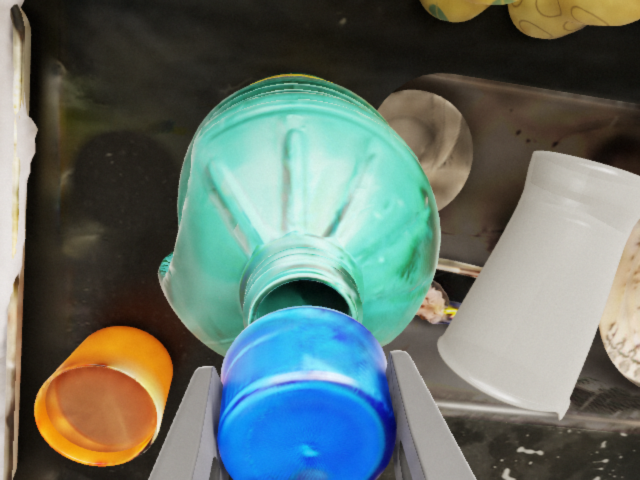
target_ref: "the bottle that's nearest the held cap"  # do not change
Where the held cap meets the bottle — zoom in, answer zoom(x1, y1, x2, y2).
zoom(190, 200, 460, 470)
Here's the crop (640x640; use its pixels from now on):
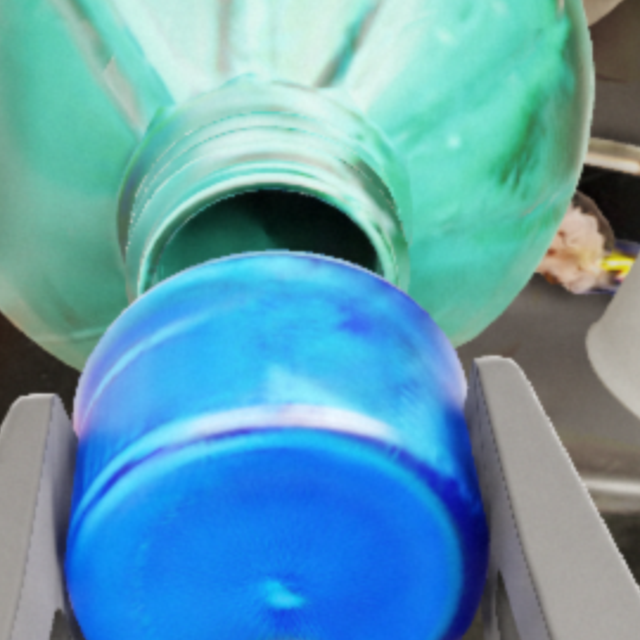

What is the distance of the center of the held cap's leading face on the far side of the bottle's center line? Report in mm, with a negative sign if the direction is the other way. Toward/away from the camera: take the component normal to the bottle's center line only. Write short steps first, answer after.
Leading end at (272, 411), bottle at (269, 299)
Gap along the axis ≈ 17.3 mm
Pushed straight on, it lands at (267, 316)
Its miss has a component of 16.0 px farther from the camera
Scale that way ≈ 8.6 px/mm
Offset = 16.0 / 8.6 = 1.9 mm
So: 1.9

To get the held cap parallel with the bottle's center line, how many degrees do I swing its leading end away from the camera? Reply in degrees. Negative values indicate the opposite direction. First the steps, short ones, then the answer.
If it were straight, the held cap would be seen about 34° from end-on
It's seen about 39° from end-on
Its tail end leans 39 - 34 = 5° farther from the camera, so its leading end points closer to the camera
So: 5
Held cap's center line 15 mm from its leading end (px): (278, 536)
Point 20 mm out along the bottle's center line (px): (276, 410)
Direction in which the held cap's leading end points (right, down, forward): [-0.06, -0.42, 0.91]
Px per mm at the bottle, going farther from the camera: 8.6
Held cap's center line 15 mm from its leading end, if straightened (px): (278, 521)
